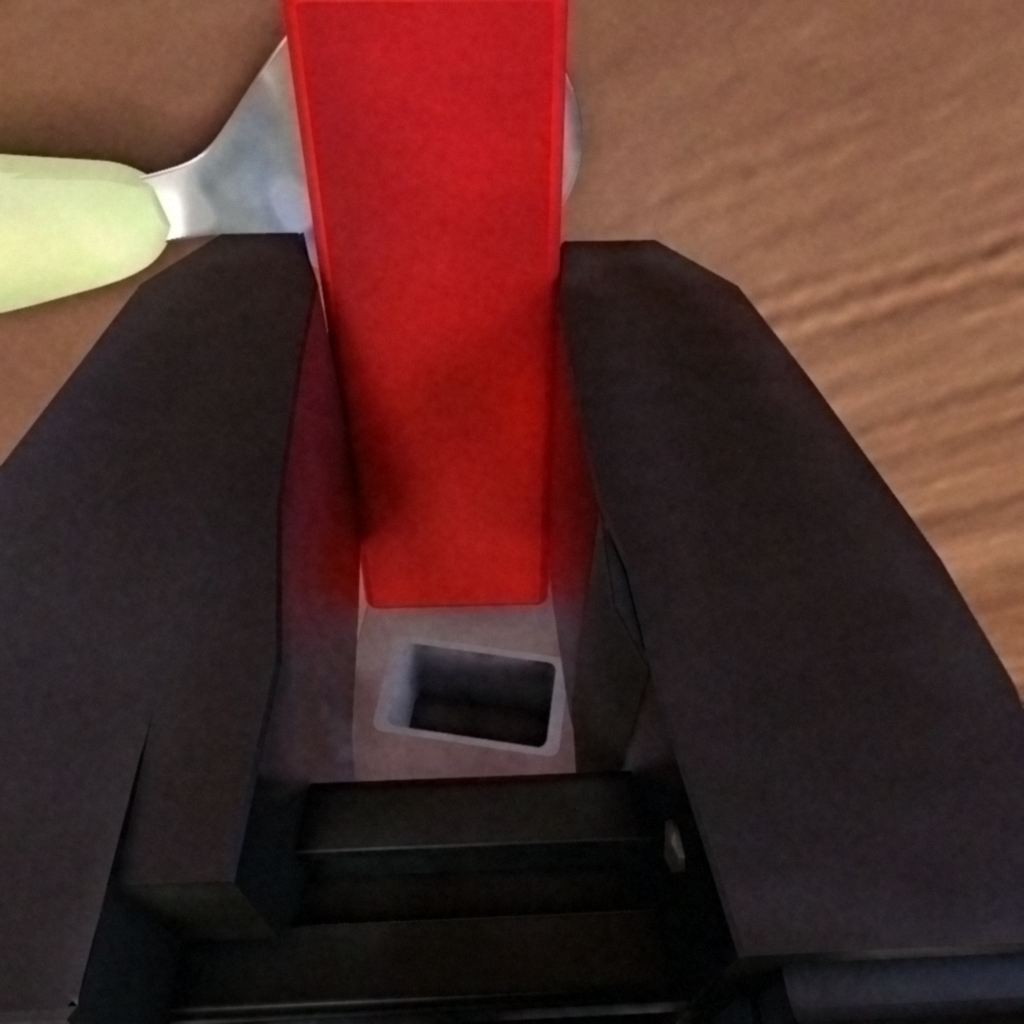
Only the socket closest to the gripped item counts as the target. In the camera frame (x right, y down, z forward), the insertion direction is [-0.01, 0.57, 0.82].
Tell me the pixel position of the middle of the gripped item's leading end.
(458, 579)
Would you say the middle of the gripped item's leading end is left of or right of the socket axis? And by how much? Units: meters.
left, 0.001 m
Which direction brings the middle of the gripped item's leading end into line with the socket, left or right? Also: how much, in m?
right, 0.001 m
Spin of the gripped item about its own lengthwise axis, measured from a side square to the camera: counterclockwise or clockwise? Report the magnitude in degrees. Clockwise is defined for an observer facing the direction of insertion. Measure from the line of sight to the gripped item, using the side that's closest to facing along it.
clockwise, 2.7 degrees
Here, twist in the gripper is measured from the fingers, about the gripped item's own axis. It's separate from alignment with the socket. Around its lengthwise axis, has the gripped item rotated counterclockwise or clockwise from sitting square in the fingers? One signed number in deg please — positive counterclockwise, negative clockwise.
-0.7
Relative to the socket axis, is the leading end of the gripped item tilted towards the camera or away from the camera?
towards
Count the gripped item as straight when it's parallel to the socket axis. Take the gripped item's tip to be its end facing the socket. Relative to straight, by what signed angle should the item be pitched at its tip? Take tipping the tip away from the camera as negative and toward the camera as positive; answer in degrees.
-17.2°
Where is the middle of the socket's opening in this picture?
(473, 693)
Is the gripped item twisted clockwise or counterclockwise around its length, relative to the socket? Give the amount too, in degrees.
counterclockwise, 10.5 degrees
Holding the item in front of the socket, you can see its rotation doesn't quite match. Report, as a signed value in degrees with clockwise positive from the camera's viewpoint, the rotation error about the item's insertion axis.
-10.5 degrees
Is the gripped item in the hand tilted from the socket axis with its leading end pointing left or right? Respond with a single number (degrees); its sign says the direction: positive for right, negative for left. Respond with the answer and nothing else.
-1.7
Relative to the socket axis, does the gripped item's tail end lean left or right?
right
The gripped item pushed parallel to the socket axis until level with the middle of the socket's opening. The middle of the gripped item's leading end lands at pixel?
(468, 691)
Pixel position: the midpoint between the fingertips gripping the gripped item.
(448, 362)
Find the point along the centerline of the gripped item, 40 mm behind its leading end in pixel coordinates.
(436, 131)
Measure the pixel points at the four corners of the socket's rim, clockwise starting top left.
(405, 642), (556, 663), (545, 748), (385, 724)
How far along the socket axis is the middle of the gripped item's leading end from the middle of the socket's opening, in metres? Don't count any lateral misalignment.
0.027 m
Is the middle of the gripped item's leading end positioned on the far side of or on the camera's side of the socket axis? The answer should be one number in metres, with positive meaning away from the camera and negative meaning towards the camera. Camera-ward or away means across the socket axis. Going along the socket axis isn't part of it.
0.000
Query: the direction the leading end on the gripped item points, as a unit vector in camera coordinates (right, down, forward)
[0.00, 0.79, 0.61]
